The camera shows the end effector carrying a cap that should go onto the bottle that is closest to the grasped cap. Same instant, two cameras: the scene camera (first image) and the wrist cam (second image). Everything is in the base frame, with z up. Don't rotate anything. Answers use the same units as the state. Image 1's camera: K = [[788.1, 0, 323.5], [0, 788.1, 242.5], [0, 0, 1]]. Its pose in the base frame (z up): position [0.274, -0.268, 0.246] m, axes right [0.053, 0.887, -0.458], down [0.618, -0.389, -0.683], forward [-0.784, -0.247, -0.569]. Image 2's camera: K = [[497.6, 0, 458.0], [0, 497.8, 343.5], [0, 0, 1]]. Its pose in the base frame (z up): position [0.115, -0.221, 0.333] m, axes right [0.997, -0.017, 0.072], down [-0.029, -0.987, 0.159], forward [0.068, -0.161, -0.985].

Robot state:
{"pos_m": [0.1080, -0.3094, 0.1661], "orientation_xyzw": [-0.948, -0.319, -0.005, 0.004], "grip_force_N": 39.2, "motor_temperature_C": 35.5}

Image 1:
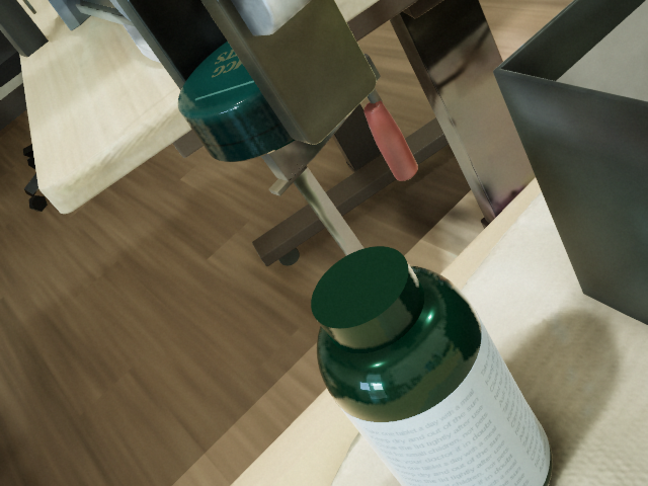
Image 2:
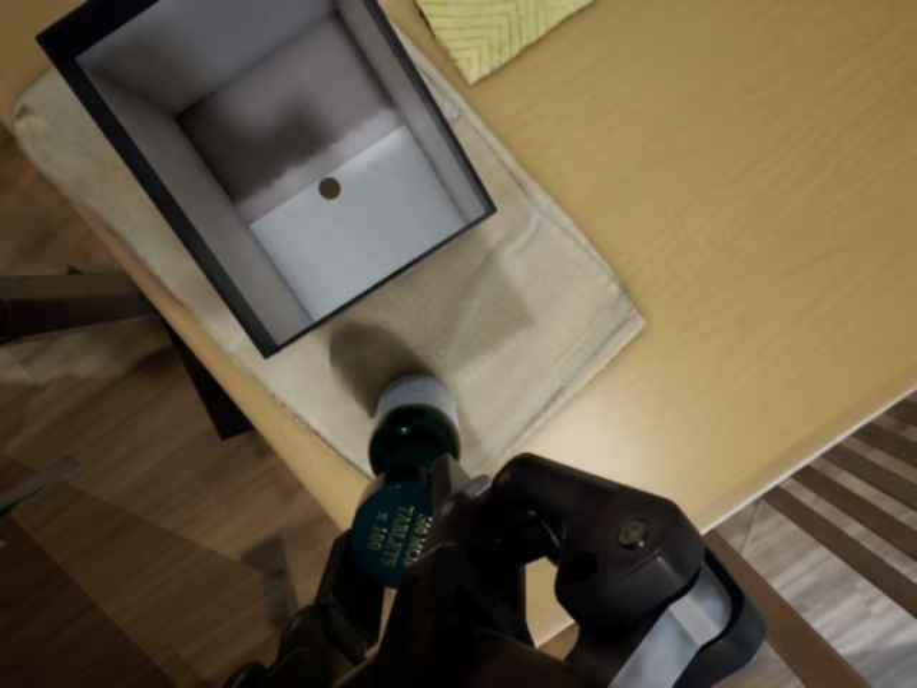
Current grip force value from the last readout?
39.2 N

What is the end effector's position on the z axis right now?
0.1661 m
